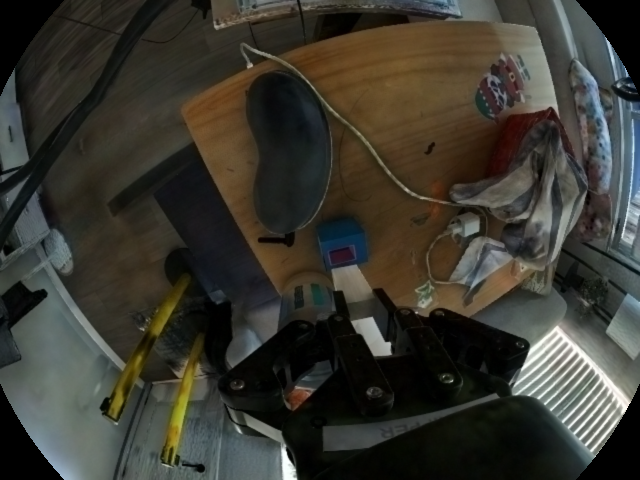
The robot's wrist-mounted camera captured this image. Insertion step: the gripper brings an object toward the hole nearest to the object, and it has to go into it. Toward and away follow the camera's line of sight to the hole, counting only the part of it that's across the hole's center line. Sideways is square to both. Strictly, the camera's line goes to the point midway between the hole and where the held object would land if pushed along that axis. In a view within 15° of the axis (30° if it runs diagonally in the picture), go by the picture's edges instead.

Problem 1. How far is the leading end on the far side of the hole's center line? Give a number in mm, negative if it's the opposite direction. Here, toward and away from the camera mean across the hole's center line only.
4.7
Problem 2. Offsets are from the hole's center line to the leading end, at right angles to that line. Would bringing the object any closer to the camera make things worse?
No
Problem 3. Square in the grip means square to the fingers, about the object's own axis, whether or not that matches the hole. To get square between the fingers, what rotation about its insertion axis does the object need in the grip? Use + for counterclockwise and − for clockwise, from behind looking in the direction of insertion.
-8°
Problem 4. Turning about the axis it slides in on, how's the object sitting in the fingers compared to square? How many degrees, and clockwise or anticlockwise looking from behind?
8 degrees anticlockwise
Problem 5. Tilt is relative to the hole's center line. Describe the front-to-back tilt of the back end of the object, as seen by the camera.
Leaning toward the camera
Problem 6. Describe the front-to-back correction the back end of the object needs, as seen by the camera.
Leaning away from the camera
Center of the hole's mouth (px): (342, 255)
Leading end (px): (344, 273)
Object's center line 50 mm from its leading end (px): (353, 295)
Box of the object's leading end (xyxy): [331, 264, 358, 282]
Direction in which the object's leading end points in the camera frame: [-0.04, -0.20, 0.98]
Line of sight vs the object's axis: 21°
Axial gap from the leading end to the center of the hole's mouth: 26.8 mm
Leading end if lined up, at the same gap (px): (348, 267)
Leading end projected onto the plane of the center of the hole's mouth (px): (339, 260)
